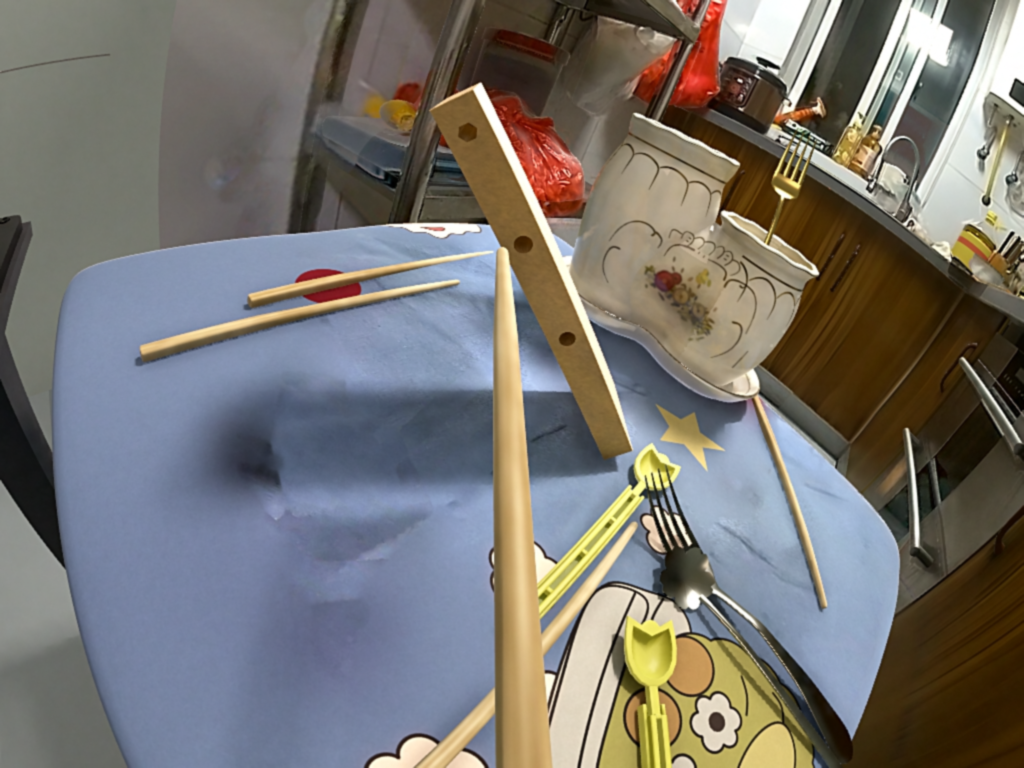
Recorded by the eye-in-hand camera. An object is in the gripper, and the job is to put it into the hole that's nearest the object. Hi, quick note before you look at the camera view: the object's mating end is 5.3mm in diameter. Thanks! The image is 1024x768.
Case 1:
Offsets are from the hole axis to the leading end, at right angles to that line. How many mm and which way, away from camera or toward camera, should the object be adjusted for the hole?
5 mm away from the camera.
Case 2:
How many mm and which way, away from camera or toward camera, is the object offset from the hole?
5 mm toward the camera.
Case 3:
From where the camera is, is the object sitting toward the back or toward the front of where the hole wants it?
front
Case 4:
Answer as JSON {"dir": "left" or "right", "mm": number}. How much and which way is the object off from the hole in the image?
{"dir": "left", "mm": 7}
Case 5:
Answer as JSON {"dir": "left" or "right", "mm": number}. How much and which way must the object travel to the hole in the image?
{"dir": "right", "mm": 7}
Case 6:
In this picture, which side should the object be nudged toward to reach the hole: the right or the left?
It should be nudged toward the right.
